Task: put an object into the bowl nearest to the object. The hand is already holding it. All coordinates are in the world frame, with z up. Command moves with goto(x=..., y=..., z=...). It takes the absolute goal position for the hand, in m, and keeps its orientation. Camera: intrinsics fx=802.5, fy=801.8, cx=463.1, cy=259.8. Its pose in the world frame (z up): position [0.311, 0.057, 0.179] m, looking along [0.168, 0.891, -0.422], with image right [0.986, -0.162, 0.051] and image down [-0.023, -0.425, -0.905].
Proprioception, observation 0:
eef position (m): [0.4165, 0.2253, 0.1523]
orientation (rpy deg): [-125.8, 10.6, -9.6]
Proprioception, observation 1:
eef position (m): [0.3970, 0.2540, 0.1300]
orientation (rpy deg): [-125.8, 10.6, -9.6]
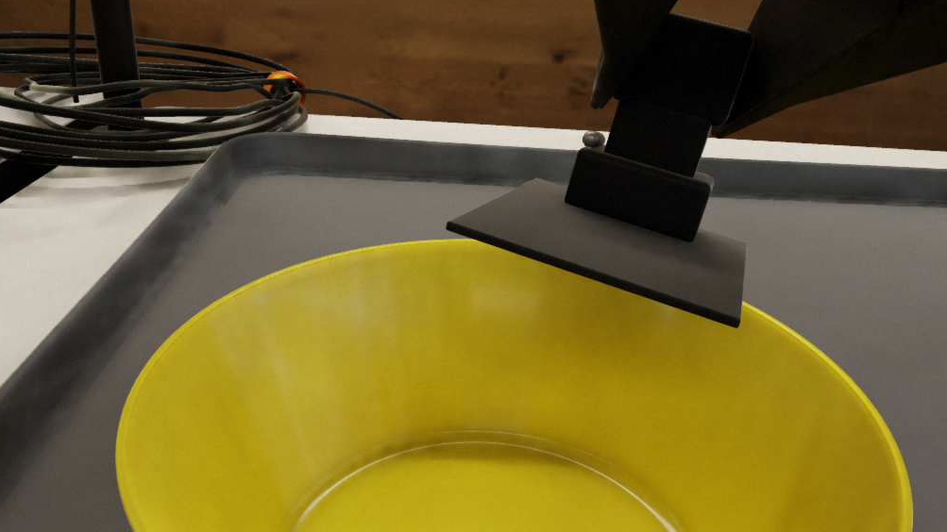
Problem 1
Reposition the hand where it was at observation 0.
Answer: goto(x=0.4165, y=0.2253, z=0.1523)

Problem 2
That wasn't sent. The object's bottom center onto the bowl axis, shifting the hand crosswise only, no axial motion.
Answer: goto(x=0.3733, y=0.2489, z=0.1300)

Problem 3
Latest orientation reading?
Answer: [-125.8, 10.6, -9.6]

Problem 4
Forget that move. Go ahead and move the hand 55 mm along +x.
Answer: goto(x=0.4520, y=0.2540, z=0.1300)
